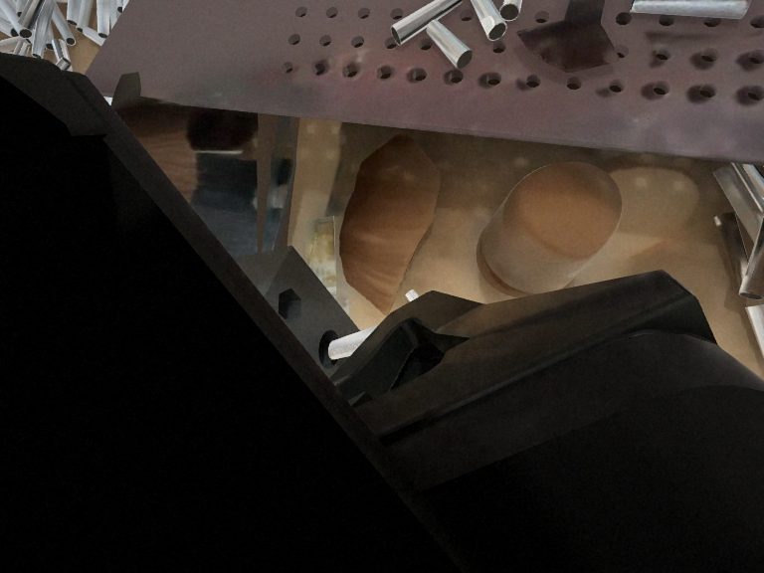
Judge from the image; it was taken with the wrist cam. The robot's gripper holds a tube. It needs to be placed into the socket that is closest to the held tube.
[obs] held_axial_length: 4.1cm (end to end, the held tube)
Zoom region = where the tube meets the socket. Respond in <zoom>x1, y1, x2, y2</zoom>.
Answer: <zoom>300, 310, 400, 410</zoom>
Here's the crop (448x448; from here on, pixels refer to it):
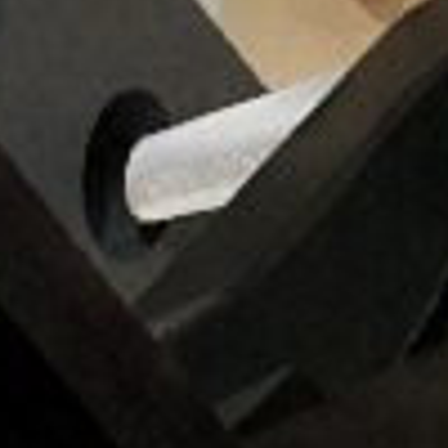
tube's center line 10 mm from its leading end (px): [247, 150]

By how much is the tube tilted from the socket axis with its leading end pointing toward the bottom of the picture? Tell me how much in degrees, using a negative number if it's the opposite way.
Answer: 8

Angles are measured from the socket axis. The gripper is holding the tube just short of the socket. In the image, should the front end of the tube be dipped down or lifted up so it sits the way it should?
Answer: up

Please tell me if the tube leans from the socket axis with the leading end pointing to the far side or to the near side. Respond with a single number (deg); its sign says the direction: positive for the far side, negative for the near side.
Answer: 12

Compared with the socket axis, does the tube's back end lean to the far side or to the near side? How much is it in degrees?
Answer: 12° to the near side
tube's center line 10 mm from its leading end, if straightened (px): [270, 170]
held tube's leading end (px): [150, 178]
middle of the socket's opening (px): [131, 174]

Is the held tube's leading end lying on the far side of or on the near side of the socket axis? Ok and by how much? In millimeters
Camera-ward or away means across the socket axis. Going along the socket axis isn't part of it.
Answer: 0.2 mm to the far side
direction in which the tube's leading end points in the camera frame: [-0.72, 0.28, 0.64]
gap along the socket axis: 1.4 mm
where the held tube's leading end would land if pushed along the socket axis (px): [134, 179]
